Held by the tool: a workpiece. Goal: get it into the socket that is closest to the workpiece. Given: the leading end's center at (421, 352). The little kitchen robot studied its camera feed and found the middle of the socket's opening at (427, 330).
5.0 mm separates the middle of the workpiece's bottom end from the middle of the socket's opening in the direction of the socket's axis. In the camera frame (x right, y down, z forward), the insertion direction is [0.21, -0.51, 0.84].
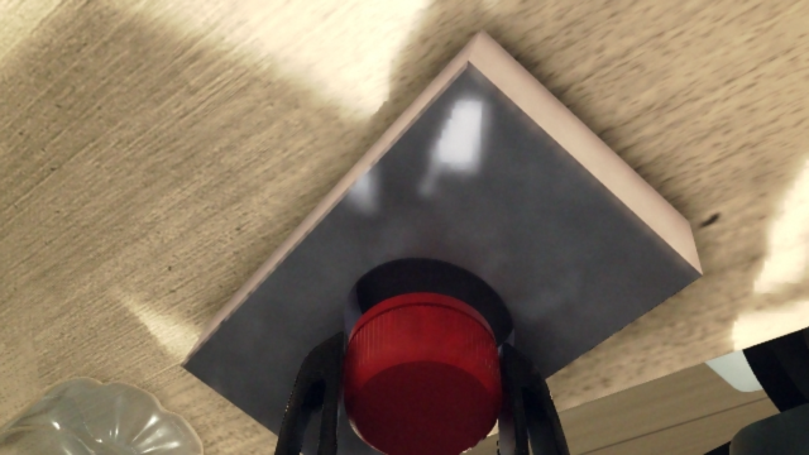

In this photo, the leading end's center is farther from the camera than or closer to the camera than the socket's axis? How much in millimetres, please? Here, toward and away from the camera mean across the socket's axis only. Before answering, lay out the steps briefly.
Leading end at (421, 352), socket at (427, 330)
Gap along the axis ≈ 5.0 mm
Pushed straight in, it lands at (426, 336)
Its miss has a component of 6.6 px farther from the camera
Scale that way ≈ 3.61 px/mm
Offset = 6.6 / 3.61 = 1.8 mm
=> 1.8 mm farther

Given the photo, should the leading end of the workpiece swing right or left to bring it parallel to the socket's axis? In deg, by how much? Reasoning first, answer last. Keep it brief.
Leading end at (421, 352)
10 mm back along its center line: (422, 386)
If it were straight, that would be at (412, 385)
The difference has a component of 10.2 px right
At about 5.16 px/mm, that's 10.2 / 5.16 = 2.0 mm
Its back end leans asin(2.0 / 10) = 12° that way, so its leading end points left
=> 12° right

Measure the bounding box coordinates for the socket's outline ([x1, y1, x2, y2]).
[344, 257, 514, 394]

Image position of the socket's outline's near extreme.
(446, 261)

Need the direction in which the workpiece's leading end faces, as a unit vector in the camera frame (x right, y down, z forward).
[0.01, -0.52, 0.85]

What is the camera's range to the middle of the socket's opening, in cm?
15.1 cm

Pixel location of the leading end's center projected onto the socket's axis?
(422, 345)
